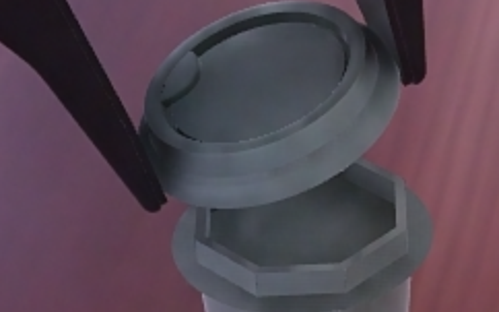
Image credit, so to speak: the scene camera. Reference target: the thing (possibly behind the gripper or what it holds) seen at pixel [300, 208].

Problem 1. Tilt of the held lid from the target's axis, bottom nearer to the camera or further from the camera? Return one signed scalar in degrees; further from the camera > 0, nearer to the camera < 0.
5
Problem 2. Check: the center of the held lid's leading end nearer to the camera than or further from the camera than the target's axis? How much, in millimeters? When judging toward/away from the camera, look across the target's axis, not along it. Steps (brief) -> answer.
Bottom at (271, 115), target at (300, 208)
Gap along the axis ≈ 14.0 mm
Pushed straight on, it lands at (278, 201)
Its miss has a component of 8.8 px further from the camera
Scale that way ≈ 4.23 px/mm
Offset = 8.8 / 4.23 = 2.1 mm
So: 2.1 mm further
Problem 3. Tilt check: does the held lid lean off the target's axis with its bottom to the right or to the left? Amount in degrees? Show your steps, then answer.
Bottom at (271, 115)
10 mm back along its center line: (247, 58)
If it were straight, that would be at (266, 50)
The difference has a component of 19.4 px to the left
At about 7.69 px/mm, that's 19.4 / 7.69 = 2.5 mm
Its upper end leans asin(2.5 / 10) = 14° that way, so its bottom points to the right
So: 14 degrees right
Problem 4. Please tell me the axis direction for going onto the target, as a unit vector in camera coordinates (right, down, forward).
[0.03, 0.83, 0.55]
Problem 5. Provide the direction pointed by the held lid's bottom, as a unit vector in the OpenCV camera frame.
[0.27, 0.74, 0.62]
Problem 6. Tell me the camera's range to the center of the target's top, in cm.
33.5 cm
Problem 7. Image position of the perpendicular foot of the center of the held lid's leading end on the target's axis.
(294, 122)
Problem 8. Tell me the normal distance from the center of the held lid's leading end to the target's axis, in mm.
3.6
